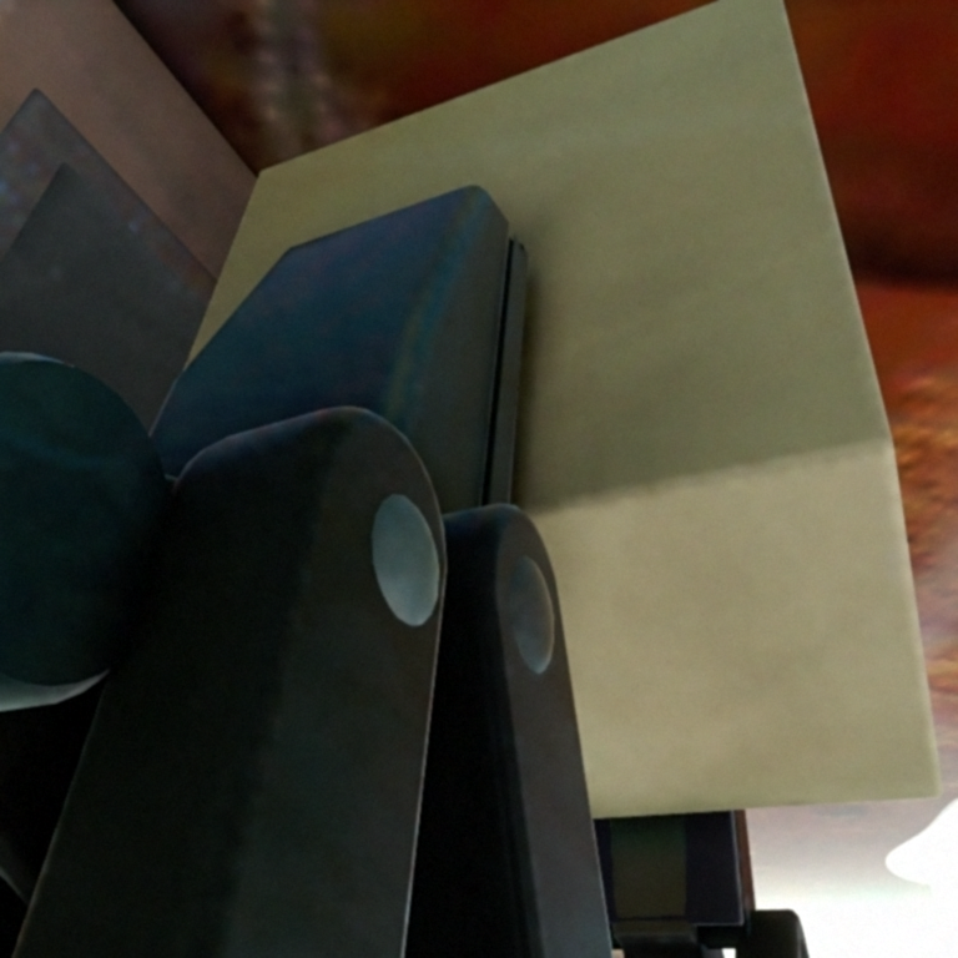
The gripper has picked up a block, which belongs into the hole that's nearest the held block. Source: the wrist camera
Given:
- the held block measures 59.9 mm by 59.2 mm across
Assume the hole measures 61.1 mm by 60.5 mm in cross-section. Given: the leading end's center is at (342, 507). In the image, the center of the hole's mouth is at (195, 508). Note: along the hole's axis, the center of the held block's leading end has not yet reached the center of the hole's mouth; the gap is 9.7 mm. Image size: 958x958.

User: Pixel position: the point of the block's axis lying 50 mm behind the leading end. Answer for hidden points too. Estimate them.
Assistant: (756, 422)
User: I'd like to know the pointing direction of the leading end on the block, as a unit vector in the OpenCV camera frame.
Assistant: [-0.91, 0.19, 0.37]
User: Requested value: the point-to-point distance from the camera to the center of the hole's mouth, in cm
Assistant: 11.0 cm
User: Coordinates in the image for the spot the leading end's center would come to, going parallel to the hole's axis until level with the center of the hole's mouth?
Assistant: (280, 533)
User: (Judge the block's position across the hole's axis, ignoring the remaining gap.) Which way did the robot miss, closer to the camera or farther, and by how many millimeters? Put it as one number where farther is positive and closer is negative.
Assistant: +14 mm
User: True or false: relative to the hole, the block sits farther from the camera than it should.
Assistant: True
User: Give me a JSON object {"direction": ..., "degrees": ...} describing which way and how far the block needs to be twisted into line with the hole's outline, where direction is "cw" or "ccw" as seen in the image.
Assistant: {"direction": "cw", "degrees": 3}
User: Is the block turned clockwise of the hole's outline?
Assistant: No.
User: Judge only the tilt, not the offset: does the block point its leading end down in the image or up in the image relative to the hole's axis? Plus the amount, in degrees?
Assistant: up, 10°
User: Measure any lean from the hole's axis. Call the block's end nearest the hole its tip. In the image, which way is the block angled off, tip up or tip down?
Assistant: Tip up
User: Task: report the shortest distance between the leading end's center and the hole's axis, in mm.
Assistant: 15 mm
